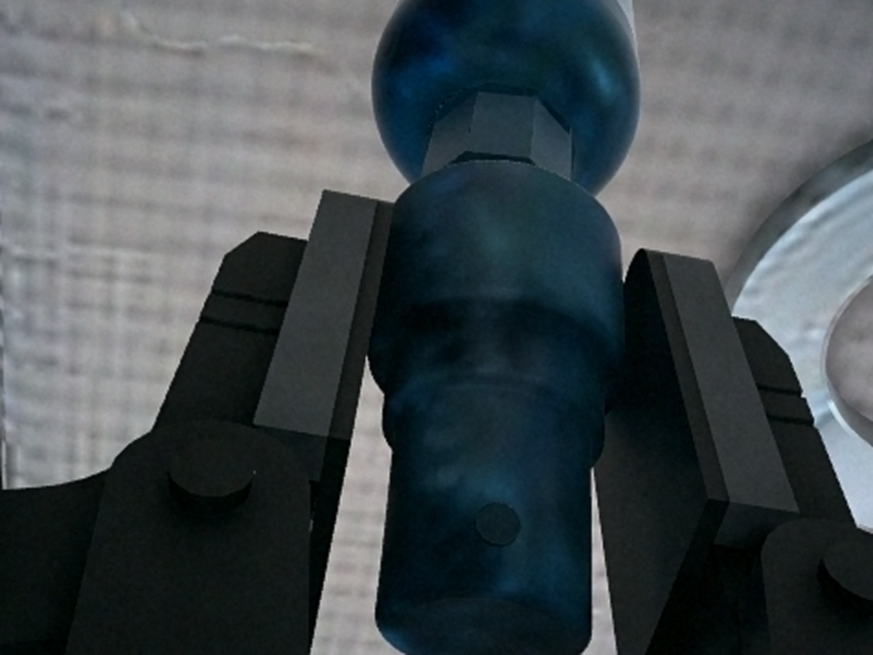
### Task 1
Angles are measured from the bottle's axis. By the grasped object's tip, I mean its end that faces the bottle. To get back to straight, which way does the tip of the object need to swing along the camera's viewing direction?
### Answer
Away from the camera
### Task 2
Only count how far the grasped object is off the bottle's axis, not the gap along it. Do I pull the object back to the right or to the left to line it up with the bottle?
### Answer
left
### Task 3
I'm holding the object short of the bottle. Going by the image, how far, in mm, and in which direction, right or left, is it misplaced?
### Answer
1.6 mm, right
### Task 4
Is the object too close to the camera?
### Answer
Yes.
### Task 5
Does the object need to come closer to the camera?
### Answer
No.
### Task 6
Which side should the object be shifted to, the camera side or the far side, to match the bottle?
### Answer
The far side, 7.1 mm.
